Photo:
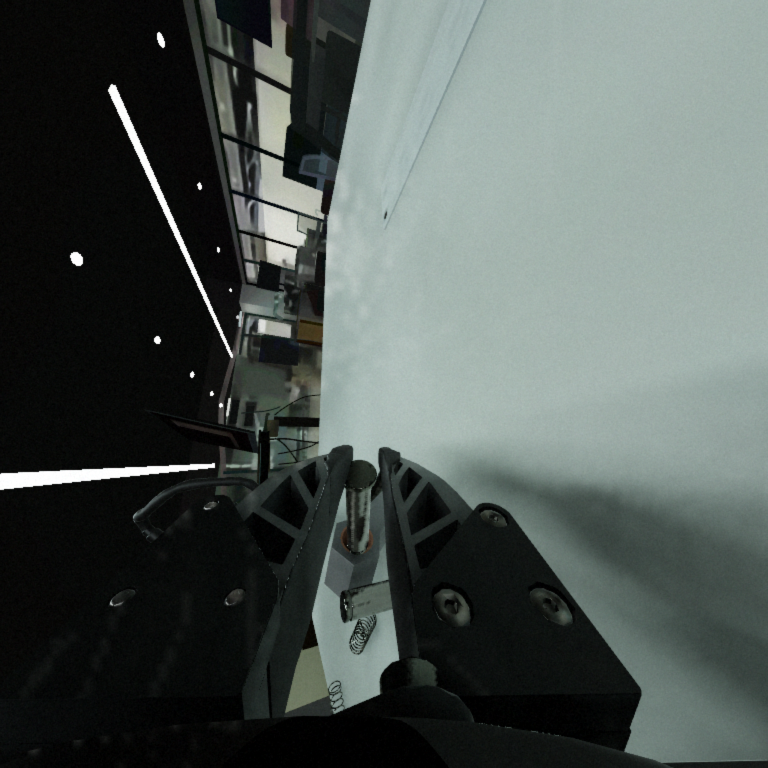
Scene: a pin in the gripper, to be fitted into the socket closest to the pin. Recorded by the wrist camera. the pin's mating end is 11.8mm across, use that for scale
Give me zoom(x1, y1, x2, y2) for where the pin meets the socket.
zoom(270, 470, 430, 630)
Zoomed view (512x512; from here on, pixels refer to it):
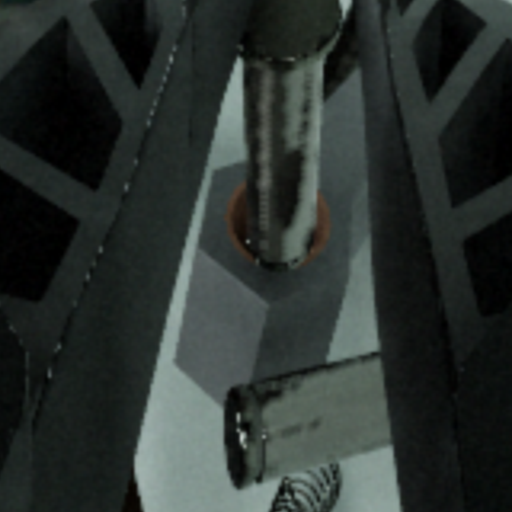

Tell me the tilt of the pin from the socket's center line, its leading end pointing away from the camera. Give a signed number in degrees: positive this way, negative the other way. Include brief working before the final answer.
Leading end at (281, 237)
50 mm back along its center line: (283, 49)
If it were straight, that would be at (335, 4)
The difference has a component of 48.2 px nearer to the camera
At about 4.53 px/mm, that's 48.2 / 4.53 = 10.6 mm
Its tail end leans asin(10.6 / 50) = 12° that way, so its leading end points further from the camera
Final answer: 12

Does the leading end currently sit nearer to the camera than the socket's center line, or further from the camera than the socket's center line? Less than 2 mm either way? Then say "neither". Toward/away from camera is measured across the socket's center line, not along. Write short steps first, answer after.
Leading end at (281, 237), socket at (278, 217)
Gap along the axis ≈ 4.0 mm
Pushed straight in, it lands at (277, 253)
Its miss has a component of 34.9 px nearer to the camera
Scale that way ≈ 5.17 px/mm
Offset = 34.9 / 5.17 = 6.8 mm
Final answer: nearer

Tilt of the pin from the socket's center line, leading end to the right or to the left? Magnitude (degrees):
7 deg right
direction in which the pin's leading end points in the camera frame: [-0.06, 0.87, 0.49]
